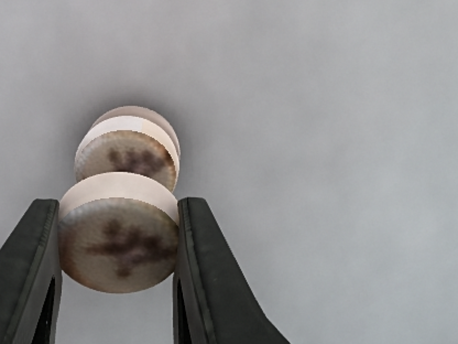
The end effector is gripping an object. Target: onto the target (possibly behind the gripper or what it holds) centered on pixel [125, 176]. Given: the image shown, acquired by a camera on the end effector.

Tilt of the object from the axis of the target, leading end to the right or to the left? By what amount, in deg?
left, 4°
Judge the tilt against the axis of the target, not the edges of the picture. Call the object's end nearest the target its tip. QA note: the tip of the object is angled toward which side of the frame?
Left
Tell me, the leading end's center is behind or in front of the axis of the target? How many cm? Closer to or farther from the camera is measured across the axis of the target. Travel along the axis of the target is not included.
in front, 0.17 cm
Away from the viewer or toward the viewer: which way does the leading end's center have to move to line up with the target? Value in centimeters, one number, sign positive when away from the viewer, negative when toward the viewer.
0.17
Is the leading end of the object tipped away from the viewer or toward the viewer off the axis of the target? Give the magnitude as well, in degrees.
toward, 3°
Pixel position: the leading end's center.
(119, 220)
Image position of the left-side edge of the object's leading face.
(56, 213)
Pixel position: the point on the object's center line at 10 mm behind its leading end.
(117, 251)
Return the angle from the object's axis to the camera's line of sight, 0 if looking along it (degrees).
37°
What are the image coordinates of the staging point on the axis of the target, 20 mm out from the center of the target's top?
(118, 220)
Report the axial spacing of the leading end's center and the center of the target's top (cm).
2.27 cm
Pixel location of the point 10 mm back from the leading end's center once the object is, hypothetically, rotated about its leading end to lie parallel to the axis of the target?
(114, 248)
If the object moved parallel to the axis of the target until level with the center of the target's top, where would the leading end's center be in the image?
(126, 170)
